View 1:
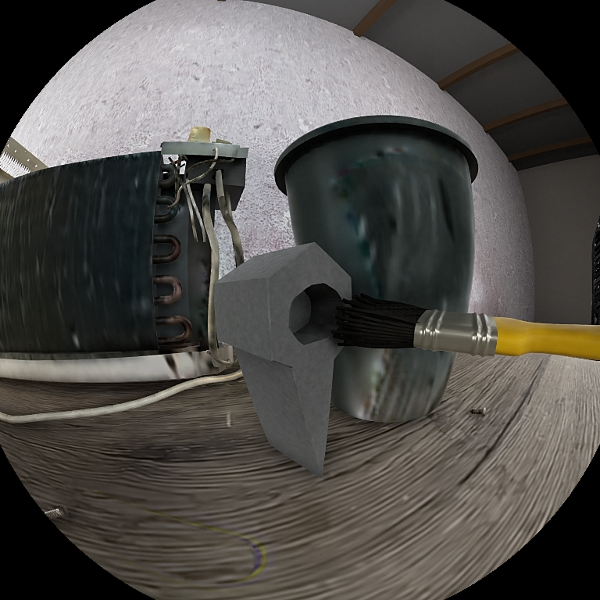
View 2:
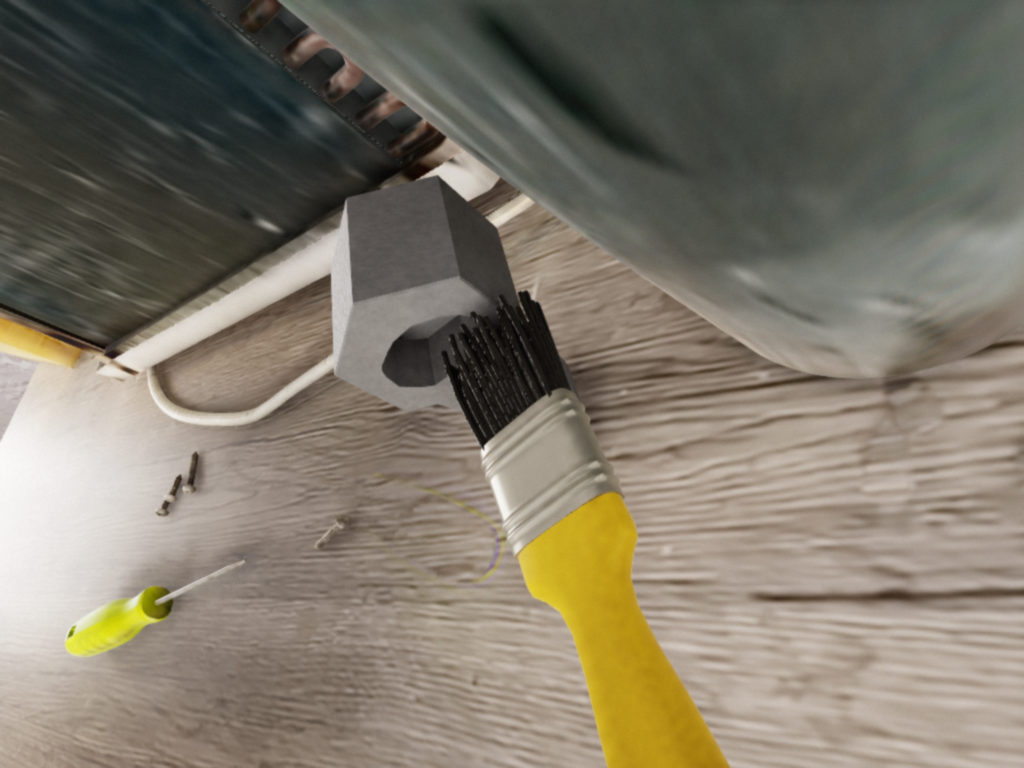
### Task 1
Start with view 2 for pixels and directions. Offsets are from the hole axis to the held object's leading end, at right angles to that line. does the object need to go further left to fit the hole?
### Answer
yes

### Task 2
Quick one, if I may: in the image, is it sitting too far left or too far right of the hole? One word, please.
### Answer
right

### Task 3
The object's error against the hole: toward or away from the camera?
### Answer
Toward

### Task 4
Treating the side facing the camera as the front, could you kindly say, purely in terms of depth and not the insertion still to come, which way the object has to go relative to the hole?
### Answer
Toward the back

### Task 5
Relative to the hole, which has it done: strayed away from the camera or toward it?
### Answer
toward

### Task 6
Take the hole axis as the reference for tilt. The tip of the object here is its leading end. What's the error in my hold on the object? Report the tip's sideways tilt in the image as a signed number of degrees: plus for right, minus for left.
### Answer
-6°

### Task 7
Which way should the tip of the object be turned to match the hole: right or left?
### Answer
Right
